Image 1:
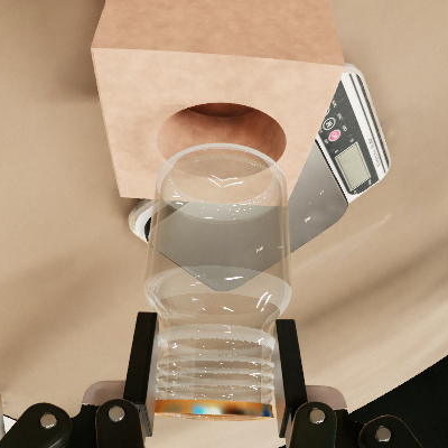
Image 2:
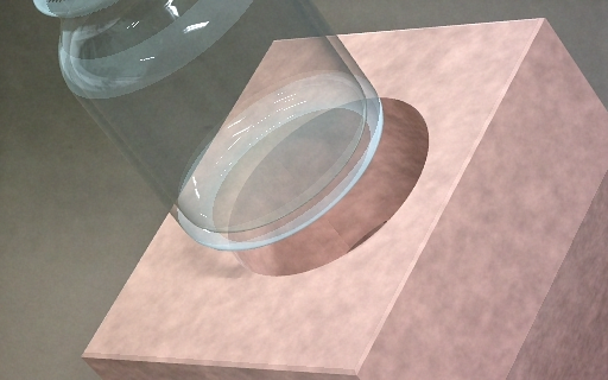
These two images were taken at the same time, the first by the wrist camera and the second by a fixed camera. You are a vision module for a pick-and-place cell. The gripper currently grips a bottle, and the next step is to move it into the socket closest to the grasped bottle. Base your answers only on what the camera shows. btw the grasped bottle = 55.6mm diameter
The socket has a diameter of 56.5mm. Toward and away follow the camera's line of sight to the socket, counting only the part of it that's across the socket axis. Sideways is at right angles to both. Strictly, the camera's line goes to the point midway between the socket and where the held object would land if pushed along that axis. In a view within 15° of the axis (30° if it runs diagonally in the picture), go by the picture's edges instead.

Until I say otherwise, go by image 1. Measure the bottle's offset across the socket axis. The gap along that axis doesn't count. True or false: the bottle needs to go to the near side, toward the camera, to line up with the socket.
True
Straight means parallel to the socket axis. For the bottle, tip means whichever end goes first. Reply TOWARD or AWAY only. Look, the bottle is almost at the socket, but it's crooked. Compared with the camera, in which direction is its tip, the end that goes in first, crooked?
AWAY
